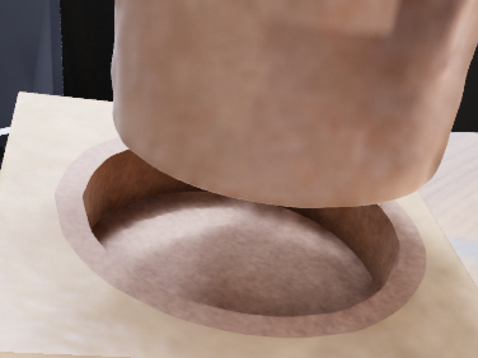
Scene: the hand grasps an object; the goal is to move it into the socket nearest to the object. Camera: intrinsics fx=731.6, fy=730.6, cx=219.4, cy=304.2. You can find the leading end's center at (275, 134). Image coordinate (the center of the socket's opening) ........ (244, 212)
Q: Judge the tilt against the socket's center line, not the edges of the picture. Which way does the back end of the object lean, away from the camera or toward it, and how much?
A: Away from the camera, 3 degrees.

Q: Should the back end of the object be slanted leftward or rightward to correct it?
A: It should be slanted rightward.

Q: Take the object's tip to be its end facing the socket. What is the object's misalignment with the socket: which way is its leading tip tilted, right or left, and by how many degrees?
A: Right, 4 degrees

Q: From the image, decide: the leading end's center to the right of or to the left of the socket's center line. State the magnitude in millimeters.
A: 2.9 mm right

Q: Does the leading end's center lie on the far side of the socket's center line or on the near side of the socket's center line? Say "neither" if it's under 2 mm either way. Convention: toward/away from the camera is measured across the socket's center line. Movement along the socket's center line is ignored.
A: Far side

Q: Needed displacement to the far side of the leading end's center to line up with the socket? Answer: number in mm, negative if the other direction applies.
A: -3.8

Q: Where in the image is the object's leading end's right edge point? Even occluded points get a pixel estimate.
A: (437, 160)

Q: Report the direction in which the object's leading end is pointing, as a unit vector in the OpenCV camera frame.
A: [-0.11, 0.81, 0.57]

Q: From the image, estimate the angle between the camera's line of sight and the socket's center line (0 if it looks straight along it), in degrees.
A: 59

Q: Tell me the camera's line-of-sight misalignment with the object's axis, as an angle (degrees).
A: 69

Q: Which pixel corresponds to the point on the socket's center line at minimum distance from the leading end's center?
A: (260, 139)

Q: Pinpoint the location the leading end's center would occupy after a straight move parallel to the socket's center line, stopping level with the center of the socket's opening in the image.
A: (258, 207)
